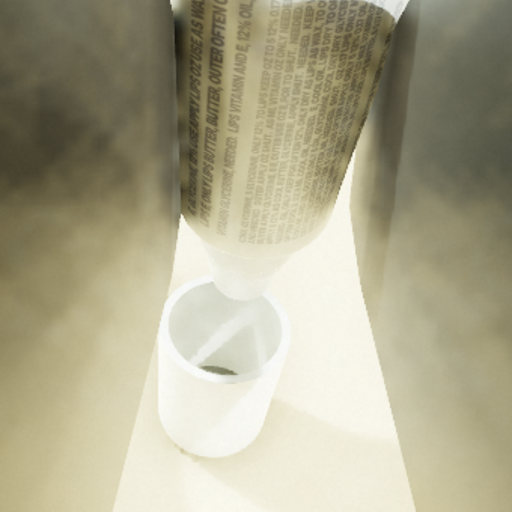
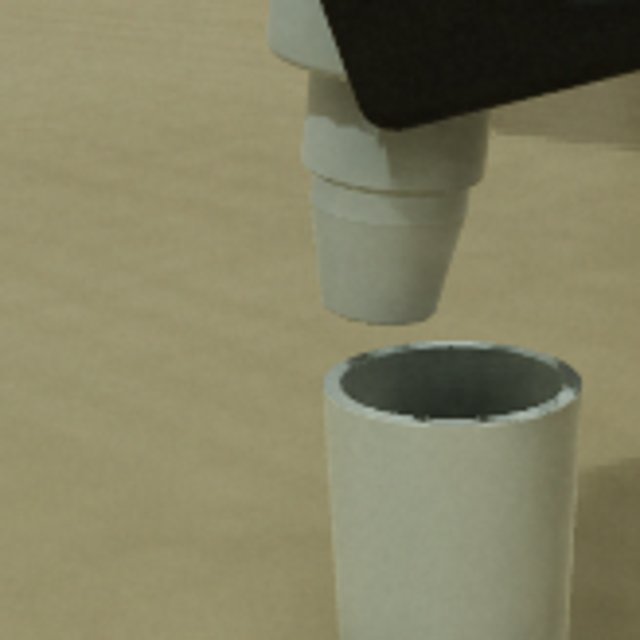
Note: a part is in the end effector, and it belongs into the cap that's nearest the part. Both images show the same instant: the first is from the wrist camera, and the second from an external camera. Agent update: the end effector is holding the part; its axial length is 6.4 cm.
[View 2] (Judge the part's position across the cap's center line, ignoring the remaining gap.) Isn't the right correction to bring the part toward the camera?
Yes

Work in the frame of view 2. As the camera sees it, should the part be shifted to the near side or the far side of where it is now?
the near side

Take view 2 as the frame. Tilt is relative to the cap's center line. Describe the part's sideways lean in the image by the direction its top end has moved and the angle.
Right, 6.4°

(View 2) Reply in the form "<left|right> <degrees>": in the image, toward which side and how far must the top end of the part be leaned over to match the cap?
left 6.4

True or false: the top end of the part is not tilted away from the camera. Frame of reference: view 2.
True

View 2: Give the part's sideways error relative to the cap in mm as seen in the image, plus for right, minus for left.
-4 mm

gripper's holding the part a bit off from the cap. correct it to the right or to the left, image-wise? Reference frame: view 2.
to the right
